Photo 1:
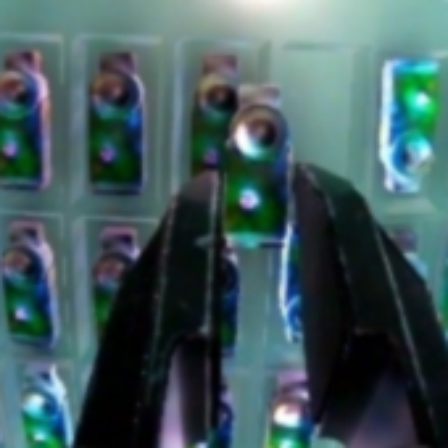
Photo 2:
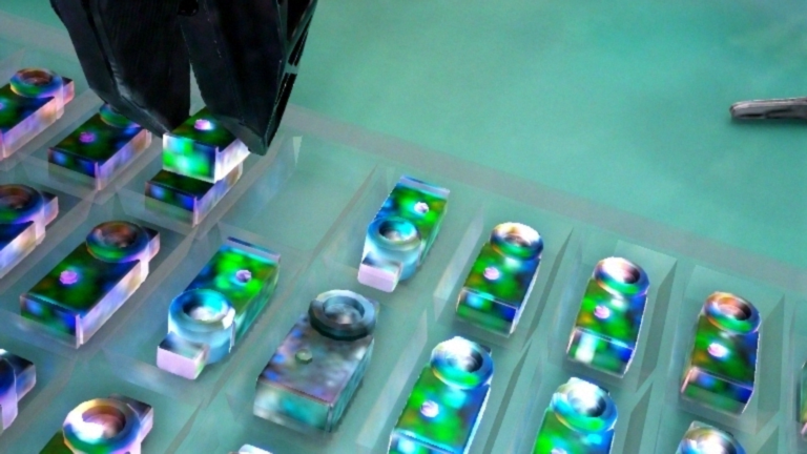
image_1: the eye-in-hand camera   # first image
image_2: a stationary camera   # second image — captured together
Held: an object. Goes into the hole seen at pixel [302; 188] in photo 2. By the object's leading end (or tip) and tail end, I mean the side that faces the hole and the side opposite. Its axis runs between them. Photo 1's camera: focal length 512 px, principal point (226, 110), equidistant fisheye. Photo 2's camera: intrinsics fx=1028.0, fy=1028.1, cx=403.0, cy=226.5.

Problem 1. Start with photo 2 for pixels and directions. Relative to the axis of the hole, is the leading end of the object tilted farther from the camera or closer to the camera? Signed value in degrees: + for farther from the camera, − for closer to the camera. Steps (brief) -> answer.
If it were straight, the object would be seen about 58° from end-on
It's seen about 63° from end-on
Its tail end leans 63 - 58 = 5° farther from the camera, so its leading end points closer to the camera
So: -5
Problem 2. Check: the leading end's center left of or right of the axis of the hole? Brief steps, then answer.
Leading end at (225, 145), hole at (302, 188)
Gap along the axis ≈ 8.7 mm
Pushed straight in, it lands at (222, 179)
Its miss has a component of 80.8 px left
Scale that way ≈ 4.59 px/mm
Offset = 80.8 / 4.59 = 17.6 mm
So: Left
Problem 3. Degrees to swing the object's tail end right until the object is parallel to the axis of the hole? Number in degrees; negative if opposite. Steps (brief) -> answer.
Leading end at (225, 145)
10 mm back along its center line: (226, 103)
If it were straight, that would be at (227, 105)
The difference has a component of 1.5 px left
At about 4.86 px/mm, that's 1.5 / 4.86 = 0.3 mm
Its tail end leans asin(0.3 / 10) = 2° that way, so its leading end points right
So: +2
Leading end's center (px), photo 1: (256, 162)
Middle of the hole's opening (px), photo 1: (322, 130)
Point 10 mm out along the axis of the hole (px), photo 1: (334, 136)
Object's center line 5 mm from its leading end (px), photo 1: (257, 165)
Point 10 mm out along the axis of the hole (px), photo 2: (307, 150)
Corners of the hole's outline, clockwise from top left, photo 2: (295, 133), (379, 161), (311, 253), (215, 220)
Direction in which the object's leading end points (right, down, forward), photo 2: [-0.13, 0.85, 0.50]
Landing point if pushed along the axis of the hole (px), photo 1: (251, 155)
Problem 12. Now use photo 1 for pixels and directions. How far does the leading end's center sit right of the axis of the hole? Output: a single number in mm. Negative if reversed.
-16.7
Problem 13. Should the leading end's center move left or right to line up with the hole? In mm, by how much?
16.7 mm right
